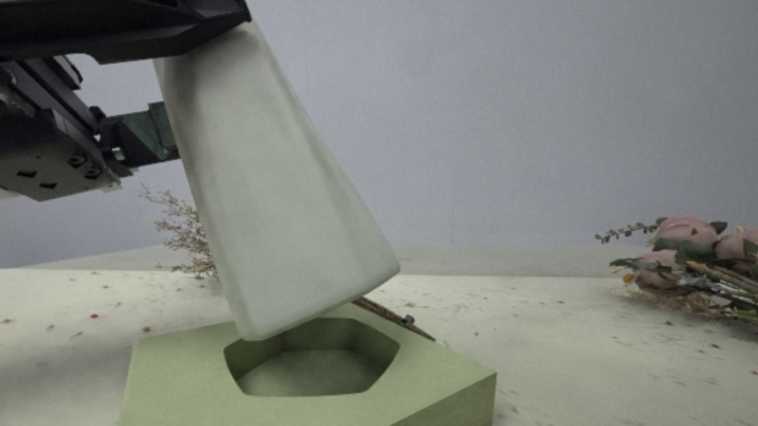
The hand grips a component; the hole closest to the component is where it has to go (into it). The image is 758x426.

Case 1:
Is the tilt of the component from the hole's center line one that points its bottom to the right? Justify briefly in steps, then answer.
Bottom at (323, 306)
50 mm back along its center line: (277, 201)
If it were straight, that would be at (320, 187)
The difference has a component of 45.2 px to the left
At about 2.4 px/mm, that's 45.2 / 2.4 = 18.8 mm
Its top leans asin(18.8 / 50) = 22° that way, so its bottom points to the right
Answer: yes

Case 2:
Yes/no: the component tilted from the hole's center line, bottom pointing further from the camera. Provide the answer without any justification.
no

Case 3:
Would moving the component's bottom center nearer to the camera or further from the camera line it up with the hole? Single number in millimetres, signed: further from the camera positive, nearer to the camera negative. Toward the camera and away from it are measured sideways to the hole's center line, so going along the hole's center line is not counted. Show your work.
Bottom at (323, 306), hole at (312, 346)
Gap along the axis ≈ 17.4 mm
Pushed straight in, it lands at (323, 343)
Its miss has a component of 2.4 px further from the camera
Scale that way ≈ 1.03 px/mm
Offset = 2.4 / 1.03 = 2.3 mm
Answer: -2.3
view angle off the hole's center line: 64°
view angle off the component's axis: 86°
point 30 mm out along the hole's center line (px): (310, 279)
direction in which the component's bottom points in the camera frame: [0.40, 0.91, -0.03]
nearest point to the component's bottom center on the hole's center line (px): (311, 308)
